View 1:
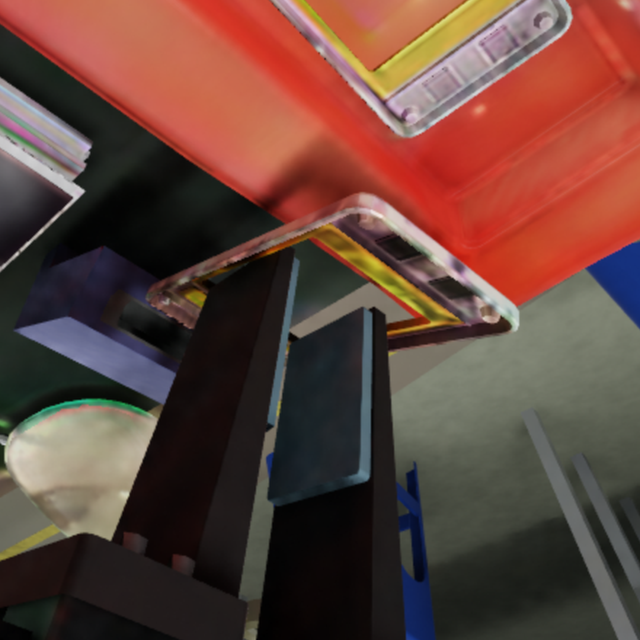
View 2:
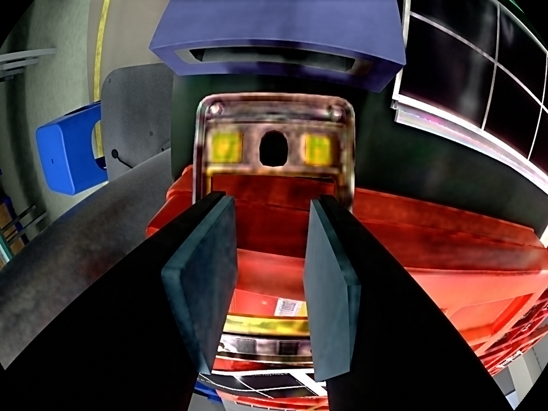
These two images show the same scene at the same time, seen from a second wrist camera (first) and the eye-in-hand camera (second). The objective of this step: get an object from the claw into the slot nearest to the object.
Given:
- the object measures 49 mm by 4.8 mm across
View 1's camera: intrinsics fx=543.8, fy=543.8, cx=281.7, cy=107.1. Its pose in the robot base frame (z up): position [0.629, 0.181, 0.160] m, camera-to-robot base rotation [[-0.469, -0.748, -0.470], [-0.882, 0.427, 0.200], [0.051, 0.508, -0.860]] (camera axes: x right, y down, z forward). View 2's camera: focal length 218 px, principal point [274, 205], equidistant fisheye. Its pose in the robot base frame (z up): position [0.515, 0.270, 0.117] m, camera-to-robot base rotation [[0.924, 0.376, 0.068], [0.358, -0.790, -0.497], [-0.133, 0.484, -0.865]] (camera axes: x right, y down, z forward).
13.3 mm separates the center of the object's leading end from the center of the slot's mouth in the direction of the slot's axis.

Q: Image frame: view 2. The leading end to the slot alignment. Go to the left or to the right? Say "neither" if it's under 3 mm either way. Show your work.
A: Leading end at [275, 95], slot at [269, 54]
Gap along the axis ≈ 13.3 mm
Pushed straight in, it lands at [281, 60]
Its miss has a component of 12.9 px to the right
Scale that way ≈ 3.1 px/mm
Offset = 12.9 / 3.1 = 4.2 mm
So: left
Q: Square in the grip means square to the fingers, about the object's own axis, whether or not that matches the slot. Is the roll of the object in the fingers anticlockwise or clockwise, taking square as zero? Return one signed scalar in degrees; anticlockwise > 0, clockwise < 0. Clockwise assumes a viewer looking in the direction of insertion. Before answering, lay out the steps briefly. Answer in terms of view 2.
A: Across its leading end, its midline runs from [205, 97] to [347, 100]
Square in the fingers, that would run from [205, 97] to [347, 100]
So it's rolled about 0°
So: 0
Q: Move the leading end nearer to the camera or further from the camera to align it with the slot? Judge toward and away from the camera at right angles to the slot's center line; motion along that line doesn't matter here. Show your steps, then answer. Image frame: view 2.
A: View 2: leading end at [275, 95], slot at [269, 54]
View 1: leading end at [206, 329], slot at [187, 347]
Let g be the gap along the axis, d the offset away from view 2's camera, and s the offset to the right in view 2
s ≈ 4.2 mm
In view 2 it looks 12.4 mm out along the axis: 0.84 g + 0.55 d - 0.02 s = 12.4
In view 1 it looks -4.6 mm across the axis (down is positive): -0.79 d - 0.62 s = -4.6
Solving: g = 13.2 mm, d = 2.5 mm
So: nearer
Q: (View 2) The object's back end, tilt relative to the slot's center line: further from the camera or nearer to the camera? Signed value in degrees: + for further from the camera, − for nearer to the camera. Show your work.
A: Leading end at [275, 95]
50 mm back along its center line: [270, 255]
If it were straight, that would be at [253, 253]
The difference has a component of 0.6 px nearer to the camera
At about 1.05 px/mm, that's 0.6 / 1.05 = 0.6 mm
Its back end leans asin(0.6 / 50) = 1° that way, so its leading end points further from the camera
So: -1
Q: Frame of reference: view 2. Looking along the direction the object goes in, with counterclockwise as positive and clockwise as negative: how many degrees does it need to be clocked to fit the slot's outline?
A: 3°
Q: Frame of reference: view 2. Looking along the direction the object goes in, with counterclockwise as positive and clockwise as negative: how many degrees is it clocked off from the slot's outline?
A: -3°
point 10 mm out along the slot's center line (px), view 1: [205, 345]
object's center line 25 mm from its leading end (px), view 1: [250, 317]
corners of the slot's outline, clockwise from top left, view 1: [128, 297], [248, 367], [241, 393], [116, 325]
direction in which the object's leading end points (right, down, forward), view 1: [-0.60, 0.42, 0.68]
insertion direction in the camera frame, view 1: [-0.68, 0.35, 0.64]
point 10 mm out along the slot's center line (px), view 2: [264, 80]
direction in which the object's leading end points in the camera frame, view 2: [0.03, -0.99, -0.10]
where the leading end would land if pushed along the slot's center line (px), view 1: [182, 333]
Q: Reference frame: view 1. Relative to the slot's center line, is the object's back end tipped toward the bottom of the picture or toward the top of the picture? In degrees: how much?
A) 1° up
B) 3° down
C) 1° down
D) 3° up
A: D
